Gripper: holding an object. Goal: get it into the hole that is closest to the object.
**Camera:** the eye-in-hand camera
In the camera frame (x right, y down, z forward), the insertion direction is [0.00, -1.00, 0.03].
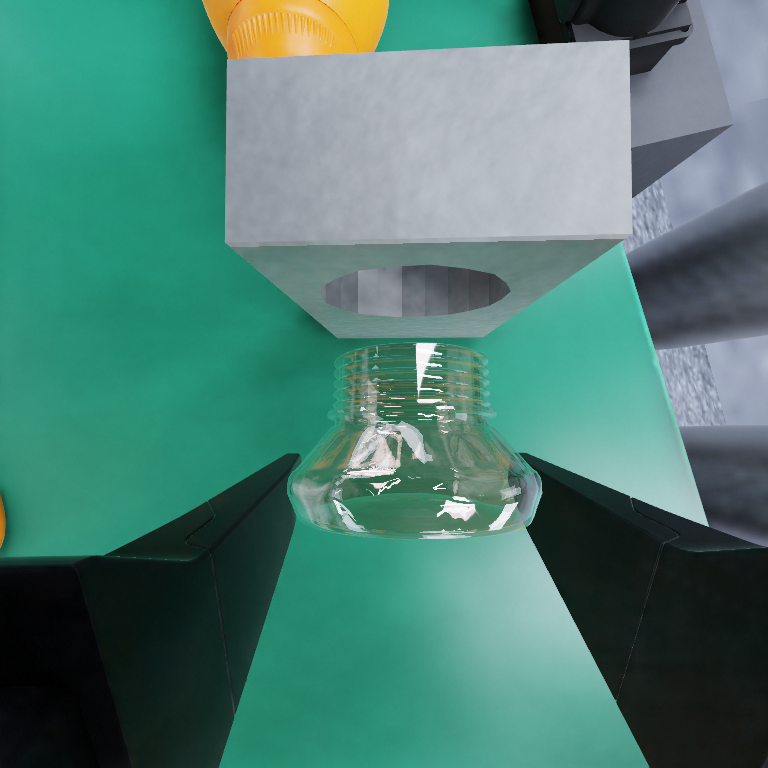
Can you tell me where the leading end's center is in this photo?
(410, 363)

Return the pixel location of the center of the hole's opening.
(412, 297)

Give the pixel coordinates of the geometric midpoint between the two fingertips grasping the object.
(400, 469)

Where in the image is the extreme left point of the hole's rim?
(321, 299)

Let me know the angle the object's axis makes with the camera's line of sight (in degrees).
76 deg

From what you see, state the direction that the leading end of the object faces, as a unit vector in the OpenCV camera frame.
[0.00, -0.98, 0.20]

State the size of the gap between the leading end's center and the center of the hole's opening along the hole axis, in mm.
20 mm

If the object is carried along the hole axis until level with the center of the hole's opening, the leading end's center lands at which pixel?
(410, 294)

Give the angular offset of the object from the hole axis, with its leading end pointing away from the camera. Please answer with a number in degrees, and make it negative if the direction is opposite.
10

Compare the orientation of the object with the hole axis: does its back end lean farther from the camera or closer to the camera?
Closer

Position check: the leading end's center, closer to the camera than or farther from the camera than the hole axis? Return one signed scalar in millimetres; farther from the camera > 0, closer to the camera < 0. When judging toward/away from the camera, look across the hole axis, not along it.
-4

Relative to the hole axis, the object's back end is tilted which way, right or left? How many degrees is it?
Right, 1 deg
